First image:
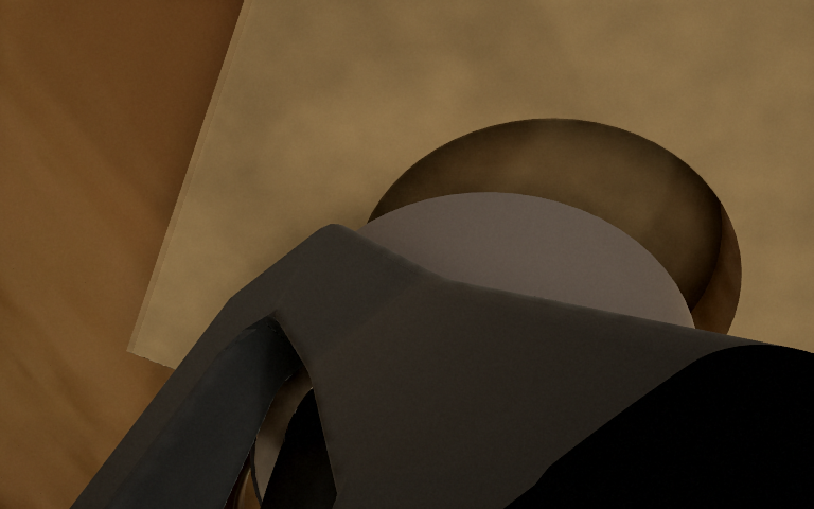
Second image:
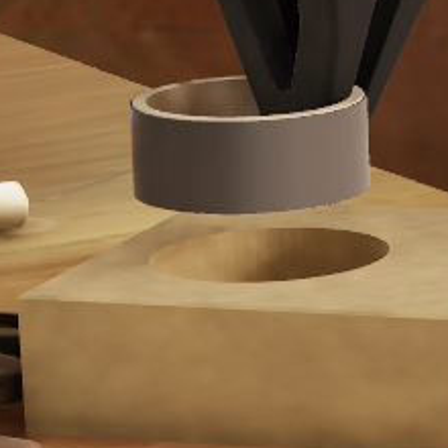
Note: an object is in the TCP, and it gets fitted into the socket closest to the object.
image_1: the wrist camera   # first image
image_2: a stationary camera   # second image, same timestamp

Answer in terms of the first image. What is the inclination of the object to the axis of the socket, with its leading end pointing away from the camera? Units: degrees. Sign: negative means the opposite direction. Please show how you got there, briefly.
If it were straight, the object would be seen about 40° from end-on
It's seen about 39° from end-on
Its back end leans 40 - 39 = 1° closer to the camera, so its leading end points farther from the camera
So: +1
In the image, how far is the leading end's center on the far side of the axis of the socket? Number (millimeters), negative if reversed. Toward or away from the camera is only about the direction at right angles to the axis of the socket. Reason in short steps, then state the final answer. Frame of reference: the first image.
The first image: leading end at [488, 369], socket at [542, 294]
The second image: leading end at [251, 190], socket at [269, 254]
Let g be the gap along the axis, d the offset away from the first image's camera, and s the offset to the right in the first image
s ≈ -6.3 mm
In the first image it looks 8.0 mm out along the axis: 0.57 g + 0.82 d + 0.04 s = 8.0
In the second image it looks 12.2 mm out along the axis: 0.97 g - 0.01 d - 0.22 s = 12.2
Solving: g = 11.2 mm, d = 2.3 mm
So: +2.3
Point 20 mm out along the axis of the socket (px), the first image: [550, 409]
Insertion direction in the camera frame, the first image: [0.09, -0.54, 0.84]
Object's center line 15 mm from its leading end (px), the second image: [248, 112]
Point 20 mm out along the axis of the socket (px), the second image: [263, 150]
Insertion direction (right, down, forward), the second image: [0.05, 0.97, 0.22]
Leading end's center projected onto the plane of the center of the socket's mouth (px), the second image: [255, 248]
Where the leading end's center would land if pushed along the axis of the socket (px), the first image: [489, 310]
